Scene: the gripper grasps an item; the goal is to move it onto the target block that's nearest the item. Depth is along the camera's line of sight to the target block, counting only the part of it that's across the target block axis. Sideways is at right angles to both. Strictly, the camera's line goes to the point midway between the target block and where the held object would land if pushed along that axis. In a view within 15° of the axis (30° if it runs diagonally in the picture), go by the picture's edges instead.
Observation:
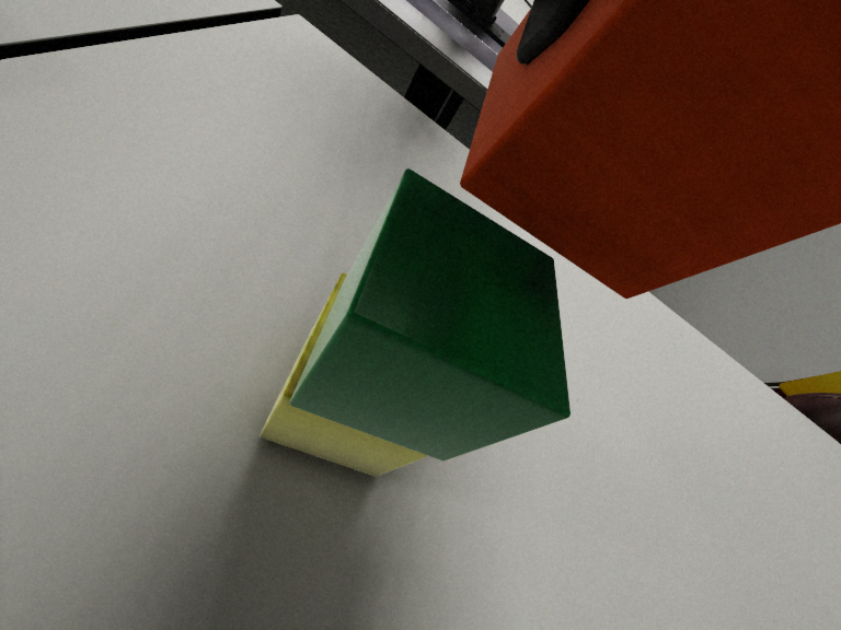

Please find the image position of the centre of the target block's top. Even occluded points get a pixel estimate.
x=481, y=277
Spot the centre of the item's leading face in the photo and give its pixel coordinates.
x=558, y=174
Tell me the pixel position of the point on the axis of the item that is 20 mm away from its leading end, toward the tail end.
x=638, y=110
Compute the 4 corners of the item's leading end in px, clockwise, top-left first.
x=496, y=55, x=622, y=165, x=625, y=301, x=456, y=187
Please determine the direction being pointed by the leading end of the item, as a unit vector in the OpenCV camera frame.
[-0.47, 0.31, 0.83]
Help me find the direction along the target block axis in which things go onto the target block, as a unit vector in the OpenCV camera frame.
[-0.48, 0.49, 0.73]
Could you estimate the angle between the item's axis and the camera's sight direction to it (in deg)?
64 degrees
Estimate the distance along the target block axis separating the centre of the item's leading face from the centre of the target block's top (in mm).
17.9 mm
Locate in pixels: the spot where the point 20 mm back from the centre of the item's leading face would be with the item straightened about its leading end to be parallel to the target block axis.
x=632, y=97
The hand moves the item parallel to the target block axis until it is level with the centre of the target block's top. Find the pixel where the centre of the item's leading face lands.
x=510, y=223
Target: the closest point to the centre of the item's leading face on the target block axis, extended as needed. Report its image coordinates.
x=537, y=224
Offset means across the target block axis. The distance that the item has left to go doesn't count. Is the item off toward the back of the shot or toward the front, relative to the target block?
Toward the back
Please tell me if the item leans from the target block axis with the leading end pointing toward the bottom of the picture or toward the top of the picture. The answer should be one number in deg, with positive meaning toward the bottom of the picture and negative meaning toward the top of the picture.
-8
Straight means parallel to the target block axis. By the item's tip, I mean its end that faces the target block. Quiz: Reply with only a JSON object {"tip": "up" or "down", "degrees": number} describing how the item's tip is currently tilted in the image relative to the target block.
{"tip": "up", "degrees": 8}
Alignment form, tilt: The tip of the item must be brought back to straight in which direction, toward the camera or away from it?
The tip must be brought back 9° toward the camera.
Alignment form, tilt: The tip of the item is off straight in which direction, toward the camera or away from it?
The tip is off straight by 9° away from the camera.
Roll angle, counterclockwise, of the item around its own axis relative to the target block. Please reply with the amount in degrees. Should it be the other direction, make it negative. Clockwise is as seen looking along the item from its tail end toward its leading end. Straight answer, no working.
1
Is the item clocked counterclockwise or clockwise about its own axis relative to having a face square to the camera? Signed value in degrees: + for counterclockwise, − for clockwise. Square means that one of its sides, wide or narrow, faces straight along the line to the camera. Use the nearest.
28
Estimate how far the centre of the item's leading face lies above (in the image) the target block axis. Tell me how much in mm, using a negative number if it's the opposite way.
4.6
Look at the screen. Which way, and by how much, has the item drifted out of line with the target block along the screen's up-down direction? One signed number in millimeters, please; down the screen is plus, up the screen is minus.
-4.6 mm
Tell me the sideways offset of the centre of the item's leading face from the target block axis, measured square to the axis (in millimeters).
29.2 mm
